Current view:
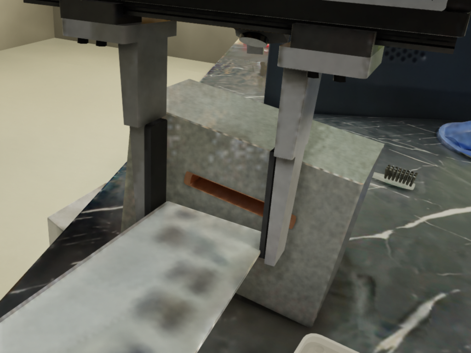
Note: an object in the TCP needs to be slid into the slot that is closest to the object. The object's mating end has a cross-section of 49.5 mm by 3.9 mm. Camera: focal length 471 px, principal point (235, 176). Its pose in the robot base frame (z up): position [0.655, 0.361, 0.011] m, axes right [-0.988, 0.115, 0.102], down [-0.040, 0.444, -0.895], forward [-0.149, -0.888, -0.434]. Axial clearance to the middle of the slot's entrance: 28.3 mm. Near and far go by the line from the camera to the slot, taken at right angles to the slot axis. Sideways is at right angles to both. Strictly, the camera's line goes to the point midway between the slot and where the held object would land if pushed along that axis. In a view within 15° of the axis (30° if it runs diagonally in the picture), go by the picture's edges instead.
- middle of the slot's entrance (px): (237, 198)
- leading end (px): (216, 219)
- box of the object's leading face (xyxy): [166, 201, 271, 238]
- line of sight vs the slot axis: 35°
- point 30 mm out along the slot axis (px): (209, 226)
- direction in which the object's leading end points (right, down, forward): [0.35, -0.30, 0.89]
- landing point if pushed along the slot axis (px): (243, 194)
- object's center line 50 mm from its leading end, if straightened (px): (150, 283)
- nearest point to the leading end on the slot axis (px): (210, 224)
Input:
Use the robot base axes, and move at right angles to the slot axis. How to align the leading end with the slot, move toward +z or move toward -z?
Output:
-z
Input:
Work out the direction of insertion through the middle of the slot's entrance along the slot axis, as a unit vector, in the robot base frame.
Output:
[-0.52, -0.85, 0.00]
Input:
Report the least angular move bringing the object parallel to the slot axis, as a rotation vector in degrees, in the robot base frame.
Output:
[-4, 3, -4]
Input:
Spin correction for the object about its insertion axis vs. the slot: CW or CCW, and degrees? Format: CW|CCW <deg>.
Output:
CW 3
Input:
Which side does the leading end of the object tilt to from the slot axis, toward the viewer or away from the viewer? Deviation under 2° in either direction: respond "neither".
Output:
away
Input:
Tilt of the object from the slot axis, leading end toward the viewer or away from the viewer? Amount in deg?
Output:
away, 6°
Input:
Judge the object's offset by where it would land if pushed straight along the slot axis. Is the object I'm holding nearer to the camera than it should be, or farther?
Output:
It's nearer than it should be.
